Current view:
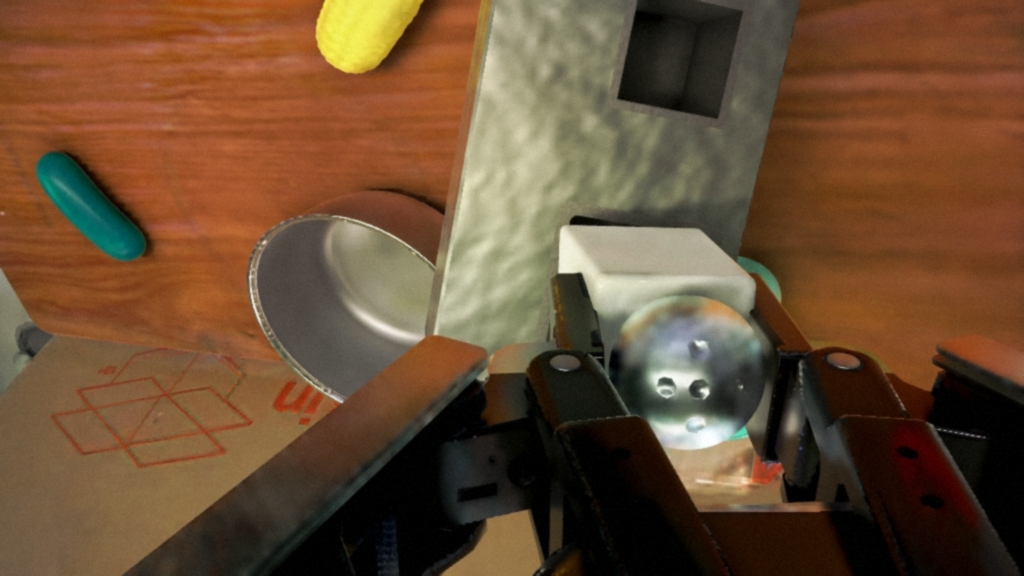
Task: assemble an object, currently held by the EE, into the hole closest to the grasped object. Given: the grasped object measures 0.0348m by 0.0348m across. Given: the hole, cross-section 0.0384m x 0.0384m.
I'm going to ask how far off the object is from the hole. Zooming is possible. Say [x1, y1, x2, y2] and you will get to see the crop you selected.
[440, 50, 850, 460]
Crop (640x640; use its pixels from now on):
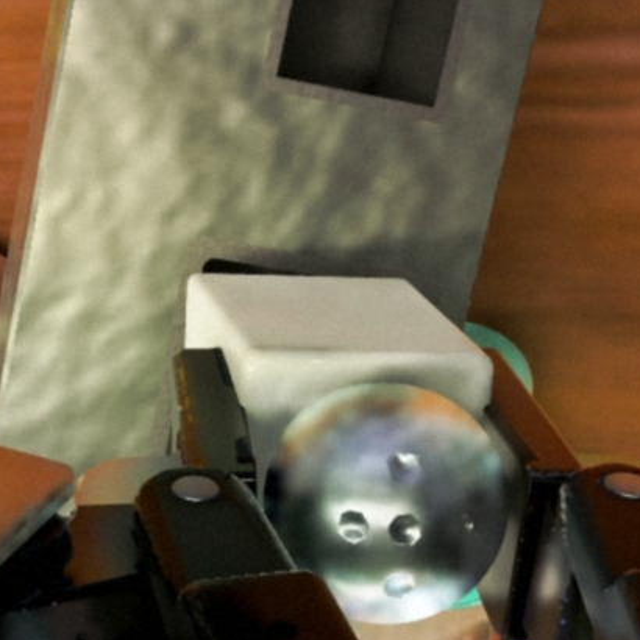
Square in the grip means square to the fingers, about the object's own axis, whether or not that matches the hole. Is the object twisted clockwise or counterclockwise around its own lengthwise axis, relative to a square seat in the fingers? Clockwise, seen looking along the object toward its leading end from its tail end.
clockwise
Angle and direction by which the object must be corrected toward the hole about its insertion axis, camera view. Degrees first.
9° clockwise
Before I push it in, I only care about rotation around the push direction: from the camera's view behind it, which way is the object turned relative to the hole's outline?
Counterclockwise
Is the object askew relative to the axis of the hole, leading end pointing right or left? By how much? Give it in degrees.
right, 6°
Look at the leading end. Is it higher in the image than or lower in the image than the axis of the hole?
higher
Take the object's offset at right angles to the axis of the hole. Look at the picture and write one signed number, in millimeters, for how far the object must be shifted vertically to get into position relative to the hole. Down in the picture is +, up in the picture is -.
+3.9 mm
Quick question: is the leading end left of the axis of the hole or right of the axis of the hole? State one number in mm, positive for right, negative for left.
-3.8
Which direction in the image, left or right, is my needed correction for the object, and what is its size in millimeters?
Right, 3.8 mm
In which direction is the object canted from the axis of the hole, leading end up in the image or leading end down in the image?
down
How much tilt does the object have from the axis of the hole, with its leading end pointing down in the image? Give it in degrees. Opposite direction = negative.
3
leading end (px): (292, 384)
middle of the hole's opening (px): (291, 385)
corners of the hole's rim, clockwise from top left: (205, 256), (423, 294), (372, 507), (160, 475)
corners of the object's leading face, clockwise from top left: (187, 272), (409, 278), (395, 493), (179, 488)
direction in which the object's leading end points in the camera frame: [-0.01, -0.17, 0.98]
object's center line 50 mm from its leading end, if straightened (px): (395, 478)
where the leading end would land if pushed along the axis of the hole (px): (269, 363)
